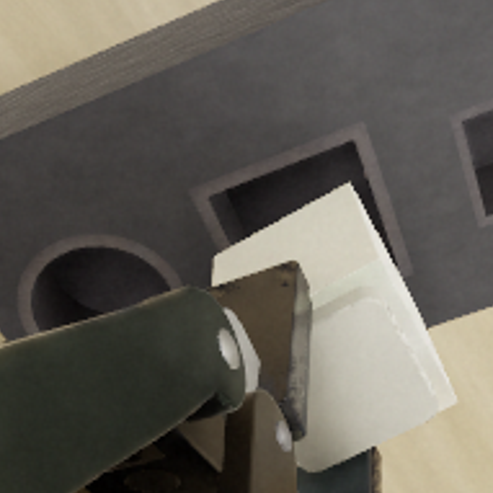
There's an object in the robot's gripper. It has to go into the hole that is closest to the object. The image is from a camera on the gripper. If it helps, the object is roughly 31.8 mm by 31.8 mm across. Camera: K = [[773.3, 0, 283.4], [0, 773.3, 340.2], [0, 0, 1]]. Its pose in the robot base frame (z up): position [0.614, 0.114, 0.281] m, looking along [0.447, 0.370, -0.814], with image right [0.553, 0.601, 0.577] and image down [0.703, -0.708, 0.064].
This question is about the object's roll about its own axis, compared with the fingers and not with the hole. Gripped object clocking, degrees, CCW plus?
+7°
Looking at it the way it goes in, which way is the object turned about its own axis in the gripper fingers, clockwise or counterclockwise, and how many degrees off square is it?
7° counterclockwise
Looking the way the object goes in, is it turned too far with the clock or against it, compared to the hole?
Against it
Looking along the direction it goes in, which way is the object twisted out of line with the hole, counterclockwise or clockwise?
It's twisted 8° counterclockwise out of line.
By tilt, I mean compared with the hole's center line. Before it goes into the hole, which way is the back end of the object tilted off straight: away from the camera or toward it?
The back end is tilted 6° toward the camera.
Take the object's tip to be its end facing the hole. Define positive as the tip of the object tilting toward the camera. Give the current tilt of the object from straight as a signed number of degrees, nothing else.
-6
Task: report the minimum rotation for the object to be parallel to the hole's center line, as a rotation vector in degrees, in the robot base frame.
[3, 4, 3]
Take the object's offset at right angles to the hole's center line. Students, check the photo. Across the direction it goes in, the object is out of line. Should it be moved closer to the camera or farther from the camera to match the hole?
Farther
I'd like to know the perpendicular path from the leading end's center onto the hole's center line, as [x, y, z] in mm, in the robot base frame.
[3.3, -1.1, -1.3]
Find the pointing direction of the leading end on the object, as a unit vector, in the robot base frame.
[0.01, 0.64, -0.77]
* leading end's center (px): (316, 280)
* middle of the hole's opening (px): (306, 233)
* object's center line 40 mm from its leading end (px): (337, 382)
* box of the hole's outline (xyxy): [207, 139, 398, 316]
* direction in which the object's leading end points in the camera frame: [-0.05, -0.49, 0.87]
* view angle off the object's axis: 26 degrees
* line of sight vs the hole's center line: 28 degrees
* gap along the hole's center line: 29 mm
